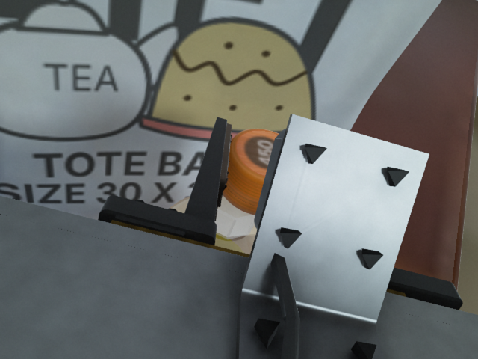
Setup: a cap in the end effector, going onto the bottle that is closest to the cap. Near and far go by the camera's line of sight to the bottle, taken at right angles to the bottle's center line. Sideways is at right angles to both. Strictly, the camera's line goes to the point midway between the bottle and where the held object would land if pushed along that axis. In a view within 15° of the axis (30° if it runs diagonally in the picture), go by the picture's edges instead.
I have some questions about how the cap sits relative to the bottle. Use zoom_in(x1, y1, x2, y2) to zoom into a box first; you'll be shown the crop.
zoom_in(170, 100, 340, 270)
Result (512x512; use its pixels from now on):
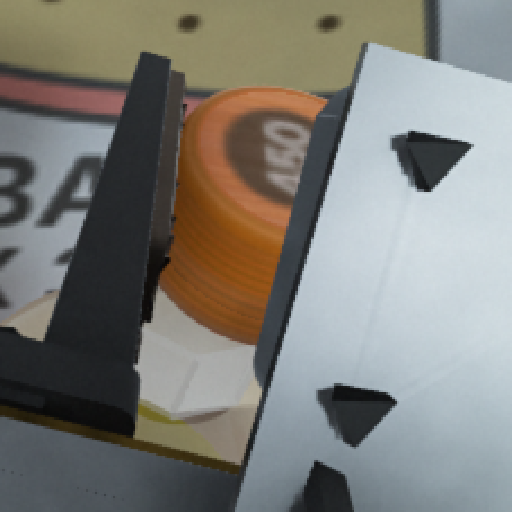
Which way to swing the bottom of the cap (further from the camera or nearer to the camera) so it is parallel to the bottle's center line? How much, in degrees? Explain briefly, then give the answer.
If it were straight, the cap would be seen about 40° from end-on
It's seen about 46° from end-on
Its top leans 46 - 40 = 6° further from the camera, so its bottom points nearer to the camera
Answer: 6° further
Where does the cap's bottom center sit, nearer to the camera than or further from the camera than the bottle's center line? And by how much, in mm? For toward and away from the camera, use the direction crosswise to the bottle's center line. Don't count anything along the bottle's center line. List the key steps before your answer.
Bottom at [255, 258], bottle at [200, 282]
Gap along the axis ≈ 6.2 mm
Pushed straight on, it lands at [242, 284]
Its miss has a component of 15.6 px further from the camera
Scale that way ≈ 5.67 px/mm
Offset = 15.6 / 5.67 = 2.8 mm
Answer: 2.8 mm further
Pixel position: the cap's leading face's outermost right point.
[363, 306]
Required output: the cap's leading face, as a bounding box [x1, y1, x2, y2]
[141, 175, 366, 351]
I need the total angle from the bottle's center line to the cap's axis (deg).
6
